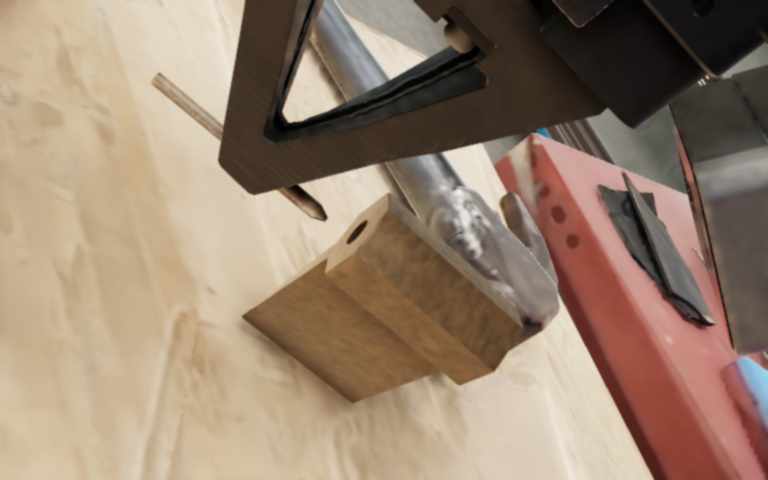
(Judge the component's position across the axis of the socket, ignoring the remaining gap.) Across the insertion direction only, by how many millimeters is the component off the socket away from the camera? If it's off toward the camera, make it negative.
+2.0 mm
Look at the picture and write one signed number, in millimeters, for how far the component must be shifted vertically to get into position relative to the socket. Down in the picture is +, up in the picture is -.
-2.4 mm
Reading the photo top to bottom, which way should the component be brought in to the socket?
Toward the top
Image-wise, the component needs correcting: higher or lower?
Higher
